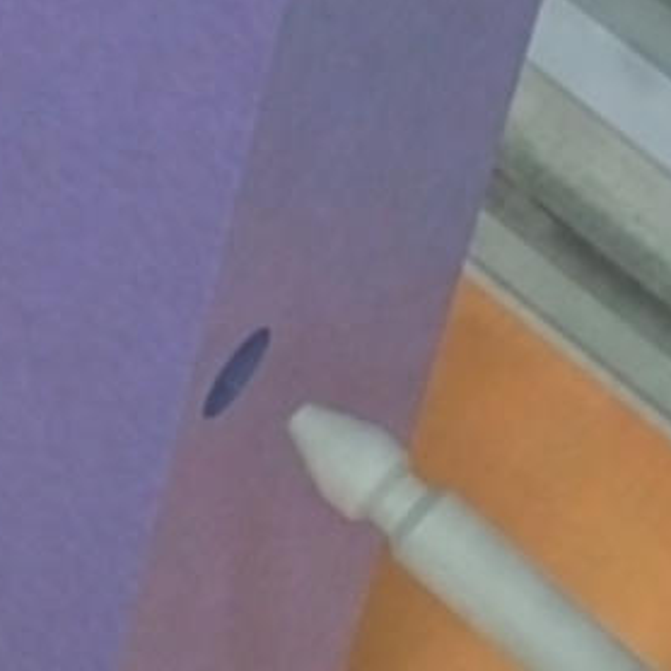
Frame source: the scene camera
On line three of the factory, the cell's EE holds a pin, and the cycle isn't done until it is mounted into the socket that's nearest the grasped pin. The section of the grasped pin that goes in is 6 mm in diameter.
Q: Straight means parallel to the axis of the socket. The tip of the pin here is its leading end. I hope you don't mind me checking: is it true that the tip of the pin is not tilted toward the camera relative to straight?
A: No
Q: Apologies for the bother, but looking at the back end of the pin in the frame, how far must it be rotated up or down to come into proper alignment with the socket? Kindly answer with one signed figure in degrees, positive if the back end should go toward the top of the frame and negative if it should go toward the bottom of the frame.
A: +6°
